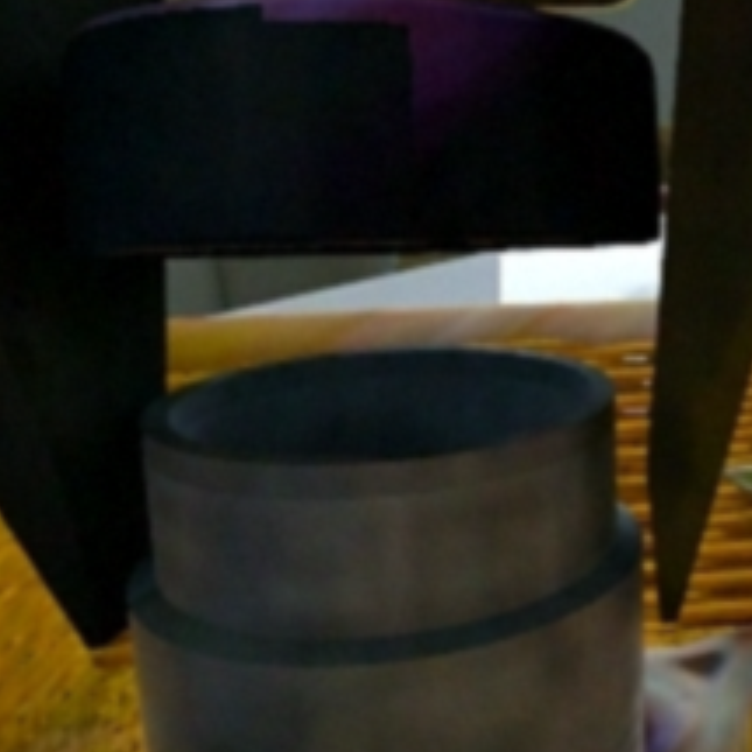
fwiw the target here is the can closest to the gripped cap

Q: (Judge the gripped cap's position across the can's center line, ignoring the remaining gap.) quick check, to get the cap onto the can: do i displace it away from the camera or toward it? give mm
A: toward the camera, 3.2 mm
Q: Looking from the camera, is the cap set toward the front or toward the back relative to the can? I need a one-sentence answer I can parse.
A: It is set toward the back.
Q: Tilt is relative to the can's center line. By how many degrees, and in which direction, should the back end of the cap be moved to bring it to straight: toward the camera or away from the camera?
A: 8°, toward the camera
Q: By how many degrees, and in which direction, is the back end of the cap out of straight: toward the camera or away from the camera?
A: 8°, away from the camera
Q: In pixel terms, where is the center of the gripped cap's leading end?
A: [386, 250]
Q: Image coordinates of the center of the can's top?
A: [390, 393]
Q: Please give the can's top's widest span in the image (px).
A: 476
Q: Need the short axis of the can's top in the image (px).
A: 114
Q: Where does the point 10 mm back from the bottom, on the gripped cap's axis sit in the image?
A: [381, 138]
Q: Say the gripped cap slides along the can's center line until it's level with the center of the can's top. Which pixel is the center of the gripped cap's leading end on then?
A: [394, 384]
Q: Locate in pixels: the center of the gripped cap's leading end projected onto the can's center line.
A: [382, 255]
